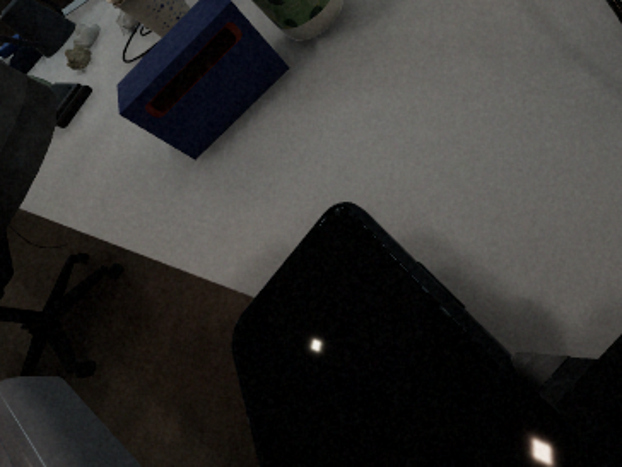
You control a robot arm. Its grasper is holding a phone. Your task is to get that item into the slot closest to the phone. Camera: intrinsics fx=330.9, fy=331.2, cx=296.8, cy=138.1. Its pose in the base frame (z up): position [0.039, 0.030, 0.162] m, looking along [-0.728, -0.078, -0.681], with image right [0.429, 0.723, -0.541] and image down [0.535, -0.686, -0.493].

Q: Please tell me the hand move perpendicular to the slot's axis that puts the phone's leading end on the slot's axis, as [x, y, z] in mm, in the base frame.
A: [0.0, 10.0, 20.0]
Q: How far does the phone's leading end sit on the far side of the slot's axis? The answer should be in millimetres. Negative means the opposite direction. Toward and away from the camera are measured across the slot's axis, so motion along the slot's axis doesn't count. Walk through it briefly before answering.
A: Leading end at (289, 264), slot at (193, 71)
Gap along the axis ≈ 166.6 mm
Pushed straight in, it lands at (203, 96)
Its miss has a component of 26.4 px away from the camera
Scale that way ≈ 1.19 px/mm
Offset = 26.4 / 1.19 = 22.2 mm
Final answer: 22.2
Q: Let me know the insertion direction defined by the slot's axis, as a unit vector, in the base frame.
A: [-1.00, 0.00, 0.00]
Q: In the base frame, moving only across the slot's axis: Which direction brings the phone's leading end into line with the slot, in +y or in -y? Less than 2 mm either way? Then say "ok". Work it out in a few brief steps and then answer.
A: Move right ≈ 1.7 mm, along [0.00, 0.93, -0.38]
Move away from the camera ≈ -22.3 mm, along [0.00, -0.38, -0.93]
y: 1.7 × 0.93 + -22.3 × -0.38 = 10.1 mm
Final answer: +y
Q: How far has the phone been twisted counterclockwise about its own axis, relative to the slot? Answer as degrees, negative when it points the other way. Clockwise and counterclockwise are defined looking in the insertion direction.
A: 5
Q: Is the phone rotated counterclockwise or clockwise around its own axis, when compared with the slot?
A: counterclockwise
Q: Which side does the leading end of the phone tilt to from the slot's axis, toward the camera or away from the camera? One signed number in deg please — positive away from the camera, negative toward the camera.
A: 12
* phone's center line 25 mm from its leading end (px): (313, 311)
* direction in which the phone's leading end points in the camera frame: [-0.39, -0.37, 0.84]
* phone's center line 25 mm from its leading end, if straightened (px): (315, 318)
